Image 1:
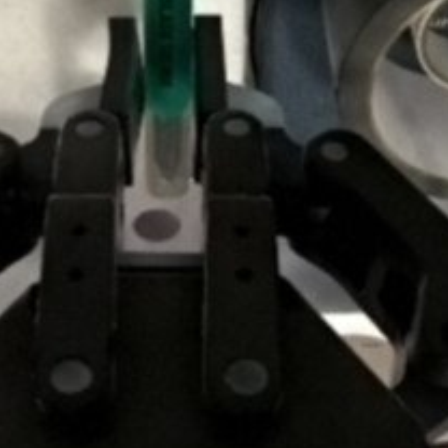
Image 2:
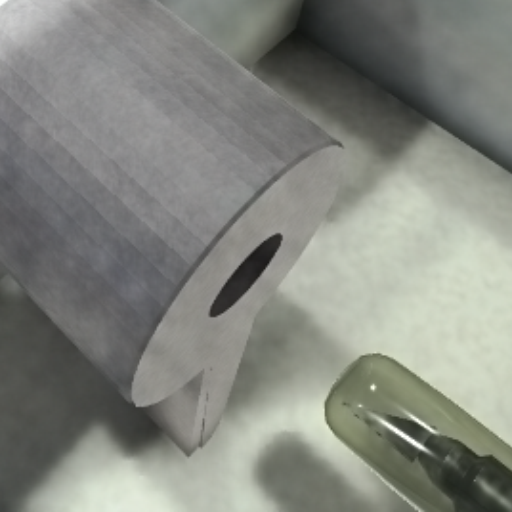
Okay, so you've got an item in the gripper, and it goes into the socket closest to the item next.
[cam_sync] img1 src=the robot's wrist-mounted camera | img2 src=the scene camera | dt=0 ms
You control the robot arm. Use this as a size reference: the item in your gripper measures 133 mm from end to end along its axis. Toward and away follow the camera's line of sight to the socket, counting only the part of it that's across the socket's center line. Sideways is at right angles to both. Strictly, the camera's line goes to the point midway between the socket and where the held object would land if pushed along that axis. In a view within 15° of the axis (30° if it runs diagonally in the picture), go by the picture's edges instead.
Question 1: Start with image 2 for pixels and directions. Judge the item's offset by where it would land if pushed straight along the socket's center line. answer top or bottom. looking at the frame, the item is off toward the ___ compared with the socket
bottom
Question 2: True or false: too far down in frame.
True
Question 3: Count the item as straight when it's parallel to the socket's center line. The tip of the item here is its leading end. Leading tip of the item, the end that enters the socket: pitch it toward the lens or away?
Toward the lens
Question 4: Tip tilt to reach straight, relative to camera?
7° toward the camera.
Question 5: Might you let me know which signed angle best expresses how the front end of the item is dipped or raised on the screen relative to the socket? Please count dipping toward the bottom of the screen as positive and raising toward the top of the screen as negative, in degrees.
+3°
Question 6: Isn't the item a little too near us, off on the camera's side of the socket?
Yes
